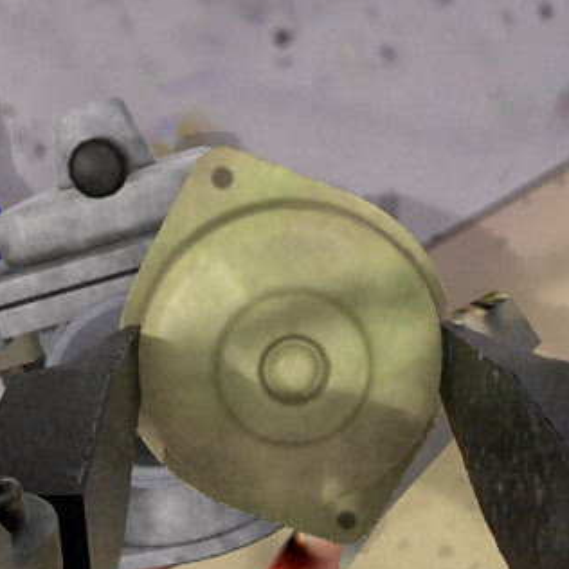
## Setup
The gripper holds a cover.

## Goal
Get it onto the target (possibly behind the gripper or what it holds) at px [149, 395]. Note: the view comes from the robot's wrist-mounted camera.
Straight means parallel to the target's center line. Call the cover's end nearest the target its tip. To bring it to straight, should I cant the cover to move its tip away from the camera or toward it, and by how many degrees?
Tip toward the camera, 6°
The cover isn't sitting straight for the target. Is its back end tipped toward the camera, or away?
Toward
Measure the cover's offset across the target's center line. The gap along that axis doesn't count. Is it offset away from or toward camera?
Toward
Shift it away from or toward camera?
Away
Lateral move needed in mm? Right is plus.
-22.4 mm
